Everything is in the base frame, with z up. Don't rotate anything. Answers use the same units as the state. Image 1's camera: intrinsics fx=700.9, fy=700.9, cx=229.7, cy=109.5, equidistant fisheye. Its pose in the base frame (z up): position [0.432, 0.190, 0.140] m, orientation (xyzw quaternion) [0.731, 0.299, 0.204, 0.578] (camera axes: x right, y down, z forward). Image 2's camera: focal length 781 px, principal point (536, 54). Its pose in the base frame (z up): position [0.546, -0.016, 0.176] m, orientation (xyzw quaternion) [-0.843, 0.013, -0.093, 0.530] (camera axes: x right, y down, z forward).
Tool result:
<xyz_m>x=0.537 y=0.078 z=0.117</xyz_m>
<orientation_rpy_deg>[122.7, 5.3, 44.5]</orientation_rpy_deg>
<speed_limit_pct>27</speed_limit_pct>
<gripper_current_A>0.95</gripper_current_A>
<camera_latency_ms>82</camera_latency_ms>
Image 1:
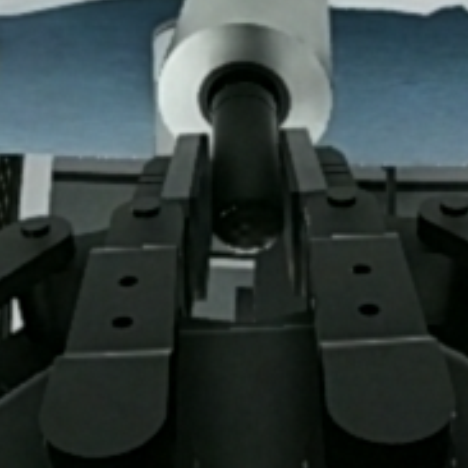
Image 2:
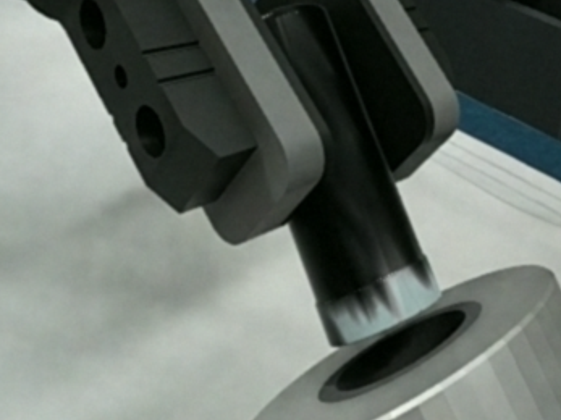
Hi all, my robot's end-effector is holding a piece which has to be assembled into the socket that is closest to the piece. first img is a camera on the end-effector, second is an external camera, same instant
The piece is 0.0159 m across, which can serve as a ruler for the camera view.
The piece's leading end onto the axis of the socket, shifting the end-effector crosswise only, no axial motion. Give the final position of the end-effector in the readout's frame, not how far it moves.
x=0.537 y=0.078 z=0.117
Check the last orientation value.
[122.7, 5.3, 44.5]
